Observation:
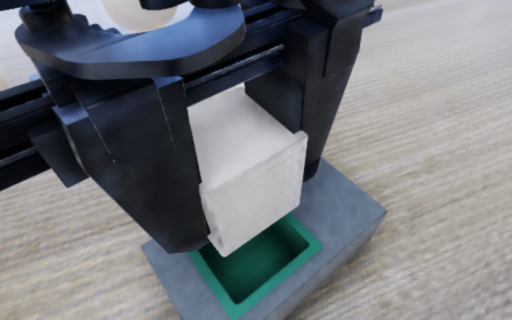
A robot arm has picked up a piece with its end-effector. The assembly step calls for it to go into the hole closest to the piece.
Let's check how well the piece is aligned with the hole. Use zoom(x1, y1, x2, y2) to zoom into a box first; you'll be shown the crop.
zoom(120, 70, 370, 320)
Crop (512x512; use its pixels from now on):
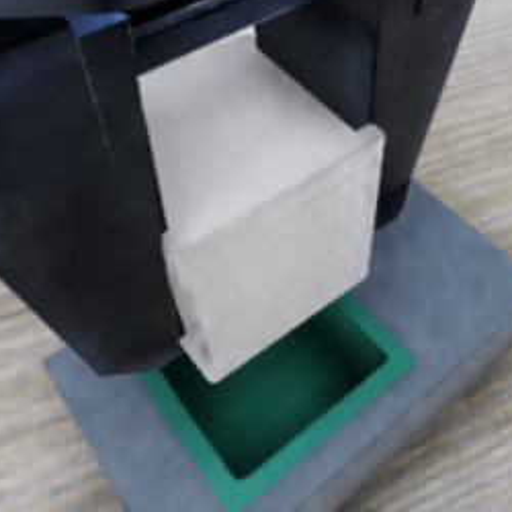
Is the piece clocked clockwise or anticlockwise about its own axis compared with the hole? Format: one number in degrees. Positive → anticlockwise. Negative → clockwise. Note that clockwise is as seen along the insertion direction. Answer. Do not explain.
0
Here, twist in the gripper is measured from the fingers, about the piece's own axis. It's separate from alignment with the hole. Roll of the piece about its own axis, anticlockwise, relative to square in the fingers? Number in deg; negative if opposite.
-1
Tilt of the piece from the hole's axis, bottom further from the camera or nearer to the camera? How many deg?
4° nearer
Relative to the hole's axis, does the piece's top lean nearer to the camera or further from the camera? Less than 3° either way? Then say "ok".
Further
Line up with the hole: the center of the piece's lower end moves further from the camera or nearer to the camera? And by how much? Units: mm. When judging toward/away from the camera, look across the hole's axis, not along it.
7 mm nearer
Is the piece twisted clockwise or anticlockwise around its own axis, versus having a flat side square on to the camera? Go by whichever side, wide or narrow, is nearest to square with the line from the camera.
Anticlockwise
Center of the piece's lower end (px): (238, 265)
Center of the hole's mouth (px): (261, 347)
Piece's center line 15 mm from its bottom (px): (230, 202)
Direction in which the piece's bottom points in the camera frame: [0.02, 0.69, 0.73]
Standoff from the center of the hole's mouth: 15 mm
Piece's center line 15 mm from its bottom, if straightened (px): (230, 207)
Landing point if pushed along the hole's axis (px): (244, 310)
